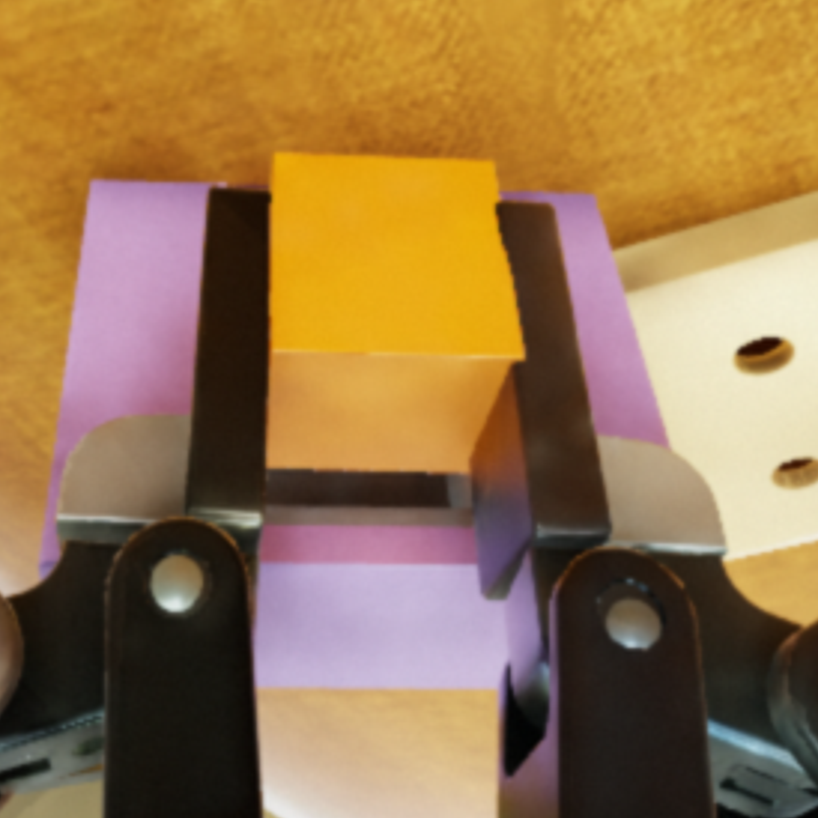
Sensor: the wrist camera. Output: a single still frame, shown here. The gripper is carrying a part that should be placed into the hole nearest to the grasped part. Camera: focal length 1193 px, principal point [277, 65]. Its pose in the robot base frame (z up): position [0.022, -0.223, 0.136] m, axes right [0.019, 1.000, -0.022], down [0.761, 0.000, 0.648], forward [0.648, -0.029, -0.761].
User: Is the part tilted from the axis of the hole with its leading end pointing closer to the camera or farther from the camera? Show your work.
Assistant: Leading end at [364, 371]
20 mm back along its center line: [384, 276]
If it were straight, that would be at [384, 262]
The difference has a component of 13.4 px closer to the camera
At about 7.08 px/mm, that's 13.4 / 7.08 = 1.9 mm
Its rear end leans asin(1.9 / 20) = 5° that way, so its leading end points farther from the camera
So: Farther

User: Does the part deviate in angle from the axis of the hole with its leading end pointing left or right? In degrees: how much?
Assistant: 1° left

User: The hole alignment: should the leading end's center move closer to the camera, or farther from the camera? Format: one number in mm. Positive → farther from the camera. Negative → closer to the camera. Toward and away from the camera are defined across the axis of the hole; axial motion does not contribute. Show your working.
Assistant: Leading end at [364, 371], hole at [355, 405]
Gap along the axis ≈ 13.3 mm
Pushed straight in, it lands at [353, 433]
Its miss has a component of 27.8 px closer to the camera
Scale that way ≈ 6.72 px/mm
Offset = 27.8 / 6.72 = 4.1 mm
So: +4.1

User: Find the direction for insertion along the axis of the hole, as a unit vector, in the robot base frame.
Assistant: [1.00, -0.08, 0.00]

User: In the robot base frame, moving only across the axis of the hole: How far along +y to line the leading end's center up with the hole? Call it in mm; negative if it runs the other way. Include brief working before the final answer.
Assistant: Move right ≈ -0.3 mm, along [0.08, 0.98, 0.18]
Move farther from the camera ≈ 4.1 mm, along [0.01, 0.18, -0.98]
y: -0.3 × 0.98 + 4.1 × 0.18 = 0.4 mm
So: +0.4

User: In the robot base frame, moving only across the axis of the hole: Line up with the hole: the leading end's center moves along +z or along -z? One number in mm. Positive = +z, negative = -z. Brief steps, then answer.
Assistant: Move right ≈ -0.3 mm, along [0.08, 0.98, 0.18]
Move farther from the camera ≈ 4.1 mm, along [0.01, 0.18, -0.98]
z: -0.3 × 0.18 + 4.1 × -0.98 = -4.1 mm
So: -4.1

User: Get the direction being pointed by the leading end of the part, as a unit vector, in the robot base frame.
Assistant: [0.99, -0.08, -0.10]

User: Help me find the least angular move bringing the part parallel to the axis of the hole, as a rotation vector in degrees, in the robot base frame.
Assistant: [0, -5, 0]

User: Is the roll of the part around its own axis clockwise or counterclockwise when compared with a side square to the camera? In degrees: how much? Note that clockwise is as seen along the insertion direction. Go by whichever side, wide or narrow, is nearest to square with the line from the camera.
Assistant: 13° counterclockwise

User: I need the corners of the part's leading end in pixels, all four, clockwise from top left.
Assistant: [261, 279], [457, 285], [480, 474], [259, 469]

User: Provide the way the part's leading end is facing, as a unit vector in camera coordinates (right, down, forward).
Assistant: [-0.06, 0.69, 0.72]

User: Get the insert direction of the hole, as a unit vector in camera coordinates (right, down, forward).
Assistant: [-0.06, 0.76, 0.65]

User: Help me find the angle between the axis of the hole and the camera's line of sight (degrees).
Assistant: 34

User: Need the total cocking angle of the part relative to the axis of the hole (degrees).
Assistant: 6
